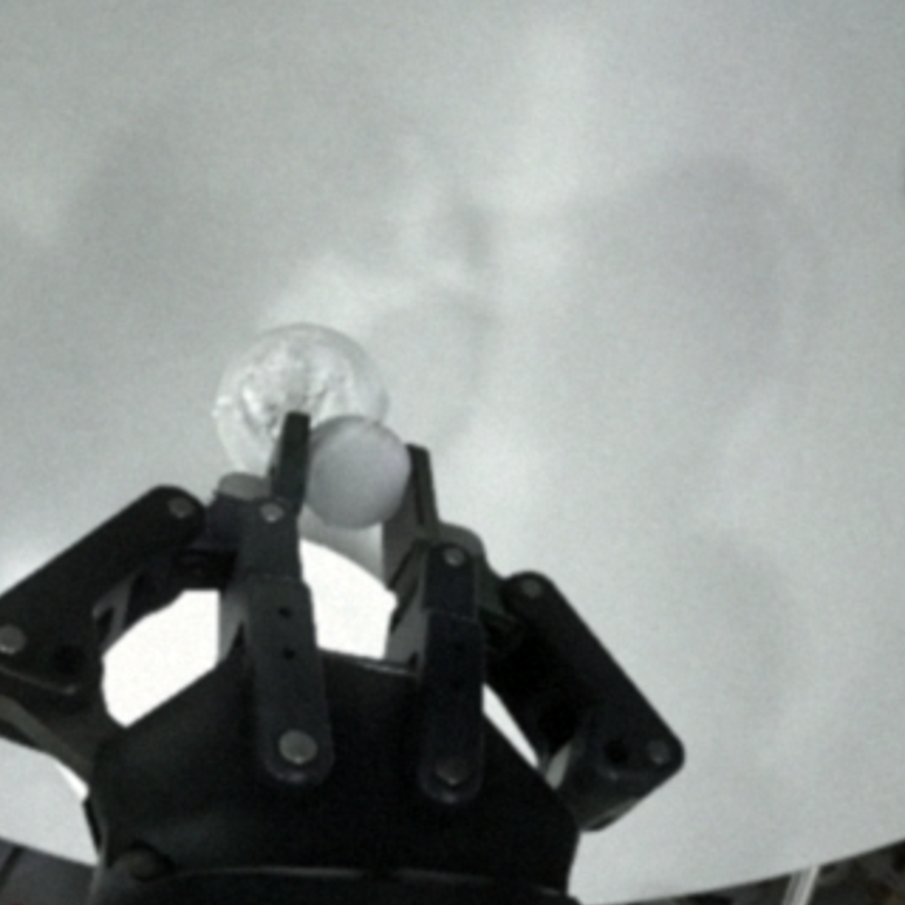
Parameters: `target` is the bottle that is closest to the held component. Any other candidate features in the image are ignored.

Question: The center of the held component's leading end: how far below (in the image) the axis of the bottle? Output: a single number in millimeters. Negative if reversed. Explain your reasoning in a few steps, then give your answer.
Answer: Leading end at (348, 468), bottle at (308, 425)
Gap along the axis ≈ 7.4 mm
Pushed straight on, it lands at (345, 464)
Its miss has a component of 38.8 px down in the image
Scale that way ≈ 3.55 px/mm
Offset = 38.8 / 3.55 = 10.9 mm
=> 10.9
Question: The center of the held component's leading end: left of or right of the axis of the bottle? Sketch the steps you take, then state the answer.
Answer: Leading end at (348, 468), bottle at (308, 425)
Gap along the axis ≈ 7.4 mm
Pushed straight on, it lands at (345, 464)
Its miss has a component of 37.3 px right
Scale that way ≈ 3.61 px/mm
Offset = 37.3 / 3.61 = 10.3 mm
=> right
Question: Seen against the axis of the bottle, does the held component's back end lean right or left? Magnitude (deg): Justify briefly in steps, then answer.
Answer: Leading end at (348, 468)
10 mm back along its center line: (354, 474)
If it were straight, that would be at (351, 474)
The difference has a component of 2.5 px right
At about 3.92 px/mm, that's 2.5 / 3.92 = 0.6 mm
Its back end leans asin(0.6 / 10) = 3° that way, so its leading end points left
=> 3 degrees right
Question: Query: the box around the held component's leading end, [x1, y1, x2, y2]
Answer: [293, 413, 401, 521]
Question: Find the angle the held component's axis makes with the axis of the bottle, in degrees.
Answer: 4
